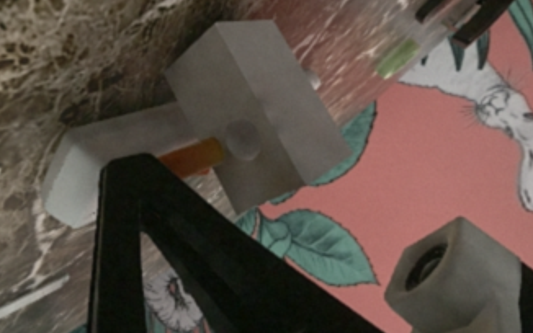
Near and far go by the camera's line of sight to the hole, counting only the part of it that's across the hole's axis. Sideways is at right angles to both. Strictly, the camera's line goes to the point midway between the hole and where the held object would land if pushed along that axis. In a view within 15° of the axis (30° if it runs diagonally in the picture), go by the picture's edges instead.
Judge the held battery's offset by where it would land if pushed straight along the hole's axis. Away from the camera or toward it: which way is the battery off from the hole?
away
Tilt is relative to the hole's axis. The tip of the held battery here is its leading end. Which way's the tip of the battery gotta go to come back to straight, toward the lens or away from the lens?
Away
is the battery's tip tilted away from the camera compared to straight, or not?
no
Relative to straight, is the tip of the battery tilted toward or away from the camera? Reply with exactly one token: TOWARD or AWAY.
TOWARD
